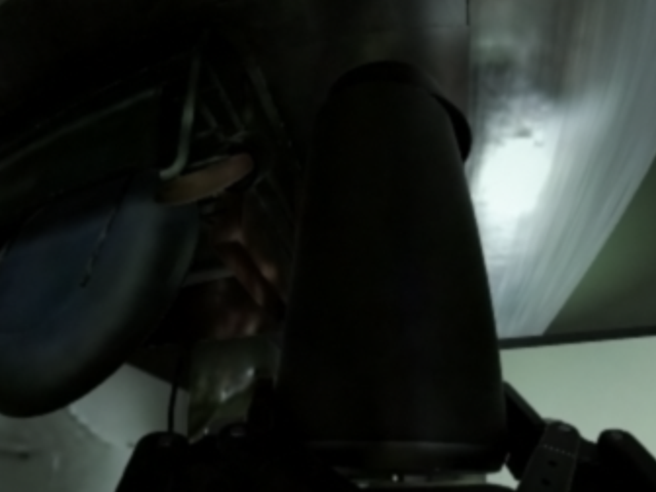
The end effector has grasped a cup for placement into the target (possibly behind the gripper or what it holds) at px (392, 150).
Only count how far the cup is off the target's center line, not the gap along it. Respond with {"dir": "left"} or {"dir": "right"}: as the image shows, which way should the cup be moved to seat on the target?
{"dir": "right"}

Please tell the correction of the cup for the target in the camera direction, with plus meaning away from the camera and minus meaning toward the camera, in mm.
+15.0 mm

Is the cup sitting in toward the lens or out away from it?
in

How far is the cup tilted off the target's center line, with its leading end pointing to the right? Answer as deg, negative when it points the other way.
4

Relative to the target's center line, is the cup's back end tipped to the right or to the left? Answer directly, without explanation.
left
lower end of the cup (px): (382, 135)
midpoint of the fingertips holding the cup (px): (381, 389)
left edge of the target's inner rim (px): (318, 162)
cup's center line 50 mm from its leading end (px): (387, 212)
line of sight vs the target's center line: 45 degrees
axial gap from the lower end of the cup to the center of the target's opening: 3.3 mm
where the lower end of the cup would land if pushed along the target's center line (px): (381, 131)
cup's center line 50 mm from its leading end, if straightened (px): (395, 212)
